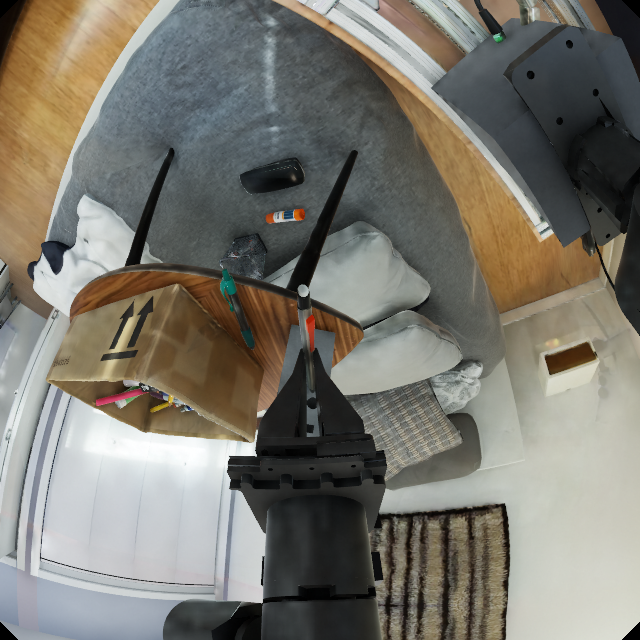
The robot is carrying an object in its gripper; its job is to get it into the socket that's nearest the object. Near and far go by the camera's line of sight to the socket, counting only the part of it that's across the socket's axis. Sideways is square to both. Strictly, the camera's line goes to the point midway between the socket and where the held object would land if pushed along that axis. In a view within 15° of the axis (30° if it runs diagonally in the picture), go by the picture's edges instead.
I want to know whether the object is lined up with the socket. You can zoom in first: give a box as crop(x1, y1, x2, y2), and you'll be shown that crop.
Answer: crop(250, 340, 350, 440)
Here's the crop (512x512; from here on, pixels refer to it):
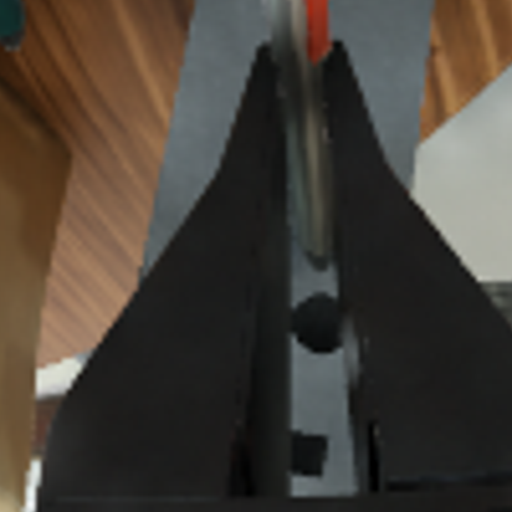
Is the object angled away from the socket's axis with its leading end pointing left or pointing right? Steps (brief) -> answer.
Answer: Leading end at [322, 268]
50 mm back along its center line: [311, 158]
If it were straight, that would be at [367, 153]
The difference has a component of 49.9 px left
At about 6.36 px/mm, that's 49.9 / 6.36 = 7.8 mm
Its tail end leans asin(7.8 / 50) = 9° that way, so its leading end points right
=> right
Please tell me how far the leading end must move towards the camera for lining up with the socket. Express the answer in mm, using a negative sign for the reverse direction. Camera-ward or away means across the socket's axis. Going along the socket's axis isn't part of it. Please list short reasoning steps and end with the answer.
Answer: Leading end at [322, 268], socket at [322, 323]
Gap along the axis ≈ 6.7 mm
Pushed straight in, it lands at [317, 281]
Its miss has a component of 37.1 px farther from the camera
Scale that way ≈ 4.88 px/mm
Offset = 37.1 / 4.88 = 7.6 mm
=> 7.6
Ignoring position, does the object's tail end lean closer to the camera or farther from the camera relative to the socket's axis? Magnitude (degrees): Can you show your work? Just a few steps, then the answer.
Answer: Leading end at [322, 268]
50 mm back along its center line: [311, 158]
If it were straight, that would be at [367, 153]
The difference has a component of 24.2 px closer to the camera
At about 5.64 px/mm, that's 24.2 / 5.64 = 4.3 mm
Its tail end leans asin(4.3 / 50) = 5° that way, so its leading end points farther from the camera
=> closer, 5°
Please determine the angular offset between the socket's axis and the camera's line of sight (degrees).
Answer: 21°
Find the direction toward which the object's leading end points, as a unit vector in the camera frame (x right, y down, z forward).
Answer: [0.01, 0.56, 0.83]
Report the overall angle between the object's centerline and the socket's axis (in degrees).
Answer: 10°
